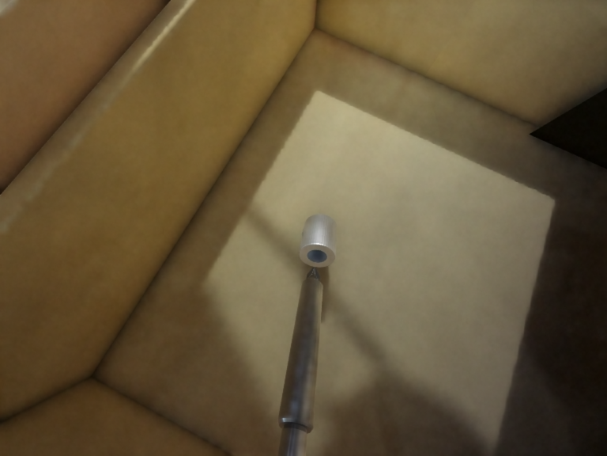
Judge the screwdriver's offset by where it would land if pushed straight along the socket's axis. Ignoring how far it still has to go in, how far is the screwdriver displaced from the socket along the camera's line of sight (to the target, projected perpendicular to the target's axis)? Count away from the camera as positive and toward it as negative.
-1.6 mm
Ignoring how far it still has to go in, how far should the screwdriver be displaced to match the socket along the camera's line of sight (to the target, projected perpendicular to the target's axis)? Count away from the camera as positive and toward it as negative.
+1.6 mm
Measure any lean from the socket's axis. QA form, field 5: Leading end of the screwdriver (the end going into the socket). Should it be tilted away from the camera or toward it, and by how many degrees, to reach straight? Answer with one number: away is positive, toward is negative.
-11°
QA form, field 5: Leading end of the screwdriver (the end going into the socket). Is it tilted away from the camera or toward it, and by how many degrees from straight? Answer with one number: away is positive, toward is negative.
11°
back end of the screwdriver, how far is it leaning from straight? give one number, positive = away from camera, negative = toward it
-11°
